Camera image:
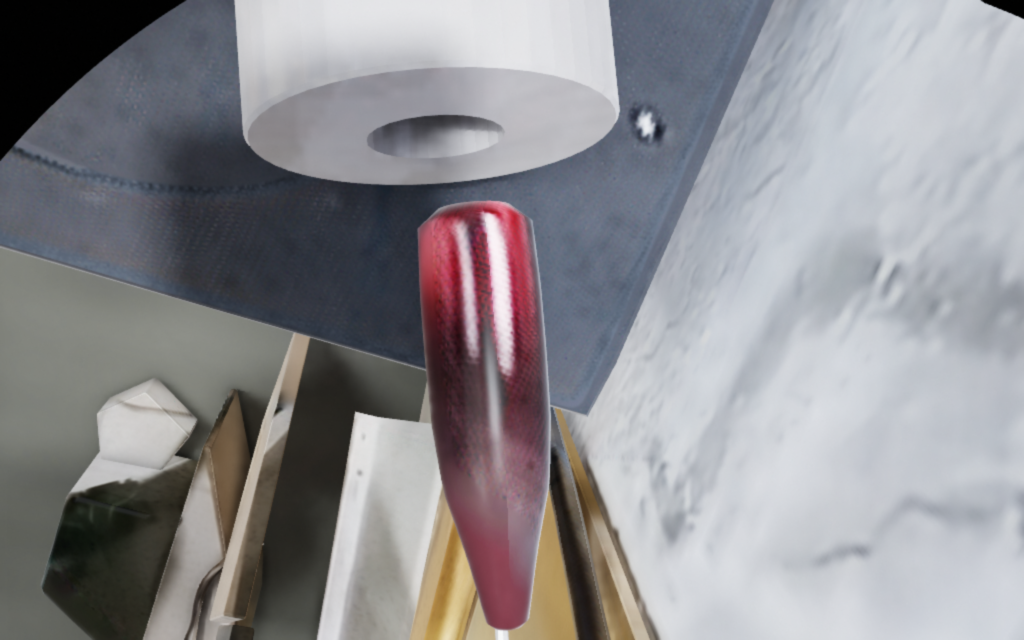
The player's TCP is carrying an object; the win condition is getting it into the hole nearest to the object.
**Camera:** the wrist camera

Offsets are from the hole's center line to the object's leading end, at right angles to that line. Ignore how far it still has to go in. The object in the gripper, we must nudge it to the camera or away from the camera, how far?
To the camera, 5.1 mm.

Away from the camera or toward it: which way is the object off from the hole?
away

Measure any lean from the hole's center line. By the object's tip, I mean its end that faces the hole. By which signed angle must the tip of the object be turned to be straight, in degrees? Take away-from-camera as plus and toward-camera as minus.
+2°

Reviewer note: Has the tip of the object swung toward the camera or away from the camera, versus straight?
The tip has swung 2° toward the camera.

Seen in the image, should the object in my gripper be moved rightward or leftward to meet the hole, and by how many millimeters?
Leftward, 4.5 mm

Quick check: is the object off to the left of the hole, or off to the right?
It's off to the right.

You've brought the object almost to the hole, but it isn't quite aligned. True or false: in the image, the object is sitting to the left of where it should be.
False
